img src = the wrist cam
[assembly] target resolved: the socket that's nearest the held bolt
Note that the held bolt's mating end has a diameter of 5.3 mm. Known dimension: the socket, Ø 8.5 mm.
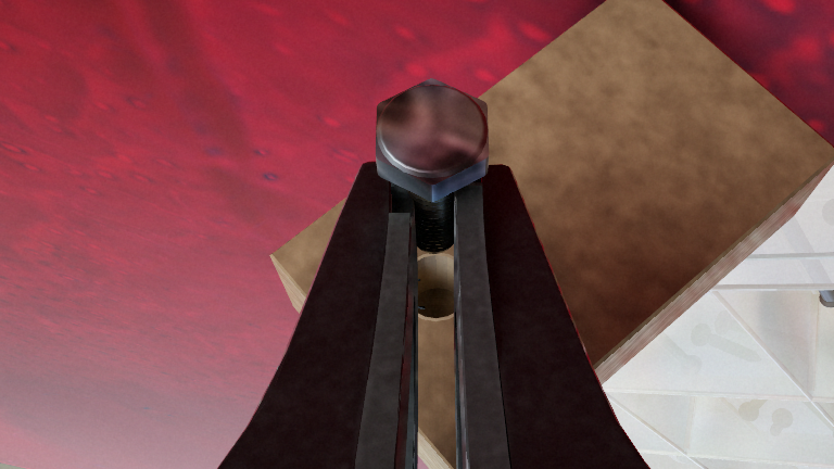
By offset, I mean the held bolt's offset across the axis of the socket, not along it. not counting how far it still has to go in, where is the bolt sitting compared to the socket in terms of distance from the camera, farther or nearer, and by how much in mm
nearer, 3 mm
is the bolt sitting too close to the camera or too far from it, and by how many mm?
too close to the camera, 3 mm
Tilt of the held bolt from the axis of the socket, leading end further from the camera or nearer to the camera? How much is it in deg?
4 degrees nearer
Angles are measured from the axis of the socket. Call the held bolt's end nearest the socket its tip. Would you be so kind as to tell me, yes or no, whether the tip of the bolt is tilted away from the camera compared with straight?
No
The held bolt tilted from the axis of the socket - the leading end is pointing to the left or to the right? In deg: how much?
1 degree left
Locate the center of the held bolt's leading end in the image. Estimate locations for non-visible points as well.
(434,236)
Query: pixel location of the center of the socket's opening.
(435,286)
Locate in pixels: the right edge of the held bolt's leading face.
(459,234)
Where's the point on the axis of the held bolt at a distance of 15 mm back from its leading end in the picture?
(432,160)
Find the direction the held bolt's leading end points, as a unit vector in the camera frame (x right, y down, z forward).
[0.02, 0.46, 0.89]
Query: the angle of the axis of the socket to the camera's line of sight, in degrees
20
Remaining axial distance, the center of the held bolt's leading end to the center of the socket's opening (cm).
2.2 cm
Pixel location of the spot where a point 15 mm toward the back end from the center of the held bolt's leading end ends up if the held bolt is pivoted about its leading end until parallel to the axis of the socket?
(430,171)
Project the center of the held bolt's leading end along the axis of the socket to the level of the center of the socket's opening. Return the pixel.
(437,305)
